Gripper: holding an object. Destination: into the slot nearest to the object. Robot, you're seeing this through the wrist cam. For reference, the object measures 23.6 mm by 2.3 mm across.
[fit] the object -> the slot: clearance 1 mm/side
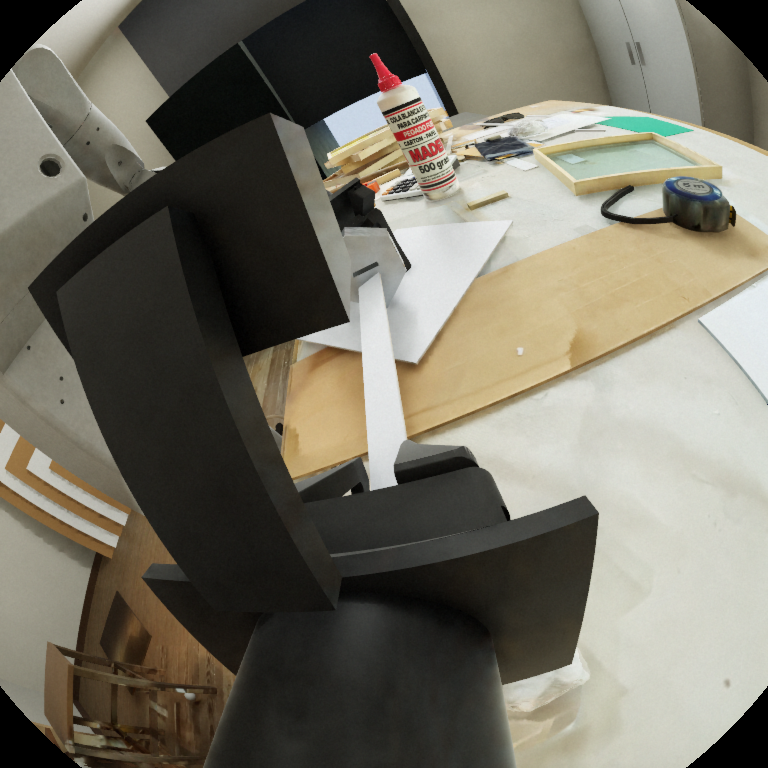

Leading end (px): (369, 281)
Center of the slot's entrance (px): (364, 269)
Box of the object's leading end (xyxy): [358, 272, 380, 289]
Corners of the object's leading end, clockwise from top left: (358, 288), (378, 272), (380, 273), (360, 289)
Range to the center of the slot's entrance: 30.0 cm
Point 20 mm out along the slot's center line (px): (366, 280)
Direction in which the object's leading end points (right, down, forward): [-0.09, -0.72, 0.69]
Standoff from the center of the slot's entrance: 3.2 mm
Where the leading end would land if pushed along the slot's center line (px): (369, 279)
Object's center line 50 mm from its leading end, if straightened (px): (373, 311)
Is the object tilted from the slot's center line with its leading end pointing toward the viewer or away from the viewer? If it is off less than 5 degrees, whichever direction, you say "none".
none
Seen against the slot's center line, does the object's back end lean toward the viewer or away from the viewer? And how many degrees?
Away, 1 degree
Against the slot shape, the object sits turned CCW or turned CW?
CCW
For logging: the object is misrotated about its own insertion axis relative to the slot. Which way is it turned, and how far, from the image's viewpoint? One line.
counterclockwise 15 degrees
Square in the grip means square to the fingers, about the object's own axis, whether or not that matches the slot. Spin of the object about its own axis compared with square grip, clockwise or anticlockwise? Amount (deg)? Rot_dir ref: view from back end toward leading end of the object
Anticlockwise, 25 degrees
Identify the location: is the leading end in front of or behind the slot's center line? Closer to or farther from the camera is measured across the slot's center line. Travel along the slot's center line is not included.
Behind
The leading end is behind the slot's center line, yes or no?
Yes
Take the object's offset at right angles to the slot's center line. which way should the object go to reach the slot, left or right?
left
